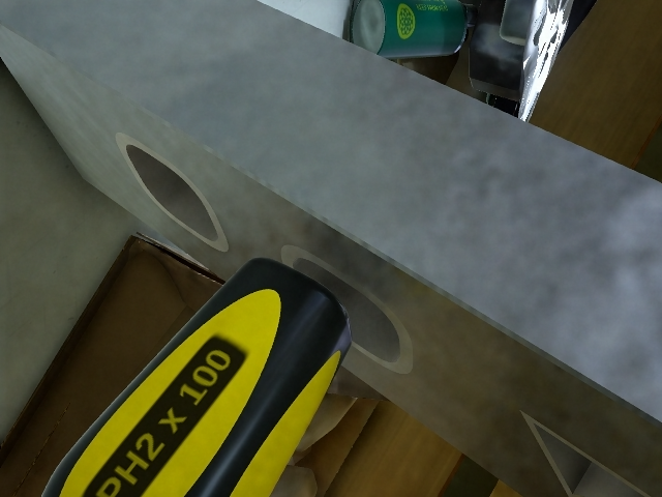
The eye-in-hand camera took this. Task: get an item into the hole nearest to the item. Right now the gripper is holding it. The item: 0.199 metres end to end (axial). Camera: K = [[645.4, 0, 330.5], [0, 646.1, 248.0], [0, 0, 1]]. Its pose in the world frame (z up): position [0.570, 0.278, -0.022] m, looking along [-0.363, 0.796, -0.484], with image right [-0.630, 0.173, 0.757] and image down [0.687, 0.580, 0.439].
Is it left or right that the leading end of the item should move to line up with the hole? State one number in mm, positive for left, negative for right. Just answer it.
-7.9

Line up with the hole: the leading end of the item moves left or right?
Right

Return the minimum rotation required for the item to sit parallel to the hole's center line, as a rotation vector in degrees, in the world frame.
[0, 6, -1]

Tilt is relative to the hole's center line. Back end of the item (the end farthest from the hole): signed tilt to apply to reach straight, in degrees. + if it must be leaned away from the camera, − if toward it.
2°

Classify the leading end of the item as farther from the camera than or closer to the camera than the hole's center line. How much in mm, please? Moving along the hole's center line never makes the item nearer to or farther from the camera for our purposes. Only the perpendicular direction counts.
Closer, 13.8 mm

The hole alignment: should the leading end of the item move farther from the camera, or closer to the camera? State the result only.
Farther

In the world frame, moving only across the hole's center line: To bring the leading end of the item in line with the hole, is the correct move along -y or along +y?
+y

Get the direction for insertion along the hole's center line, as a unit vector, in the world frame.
[-1.00, 0.00, 0.00]

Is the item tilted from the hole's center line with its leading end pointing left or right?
Left
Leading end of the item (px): (308, 291)
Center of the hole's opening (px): (345, 311)
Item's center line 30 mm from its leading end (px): (205, 433)
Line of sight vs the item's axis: 70°
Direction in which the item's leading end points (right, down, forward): [0.54, -0.74, 0.40]
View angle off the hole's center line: 72°
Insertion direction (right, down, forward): [0.63, -0.69, 0.36]
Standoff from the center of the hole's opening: 6.2 mm
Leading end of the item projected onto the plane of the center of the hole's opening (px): (330, 267)
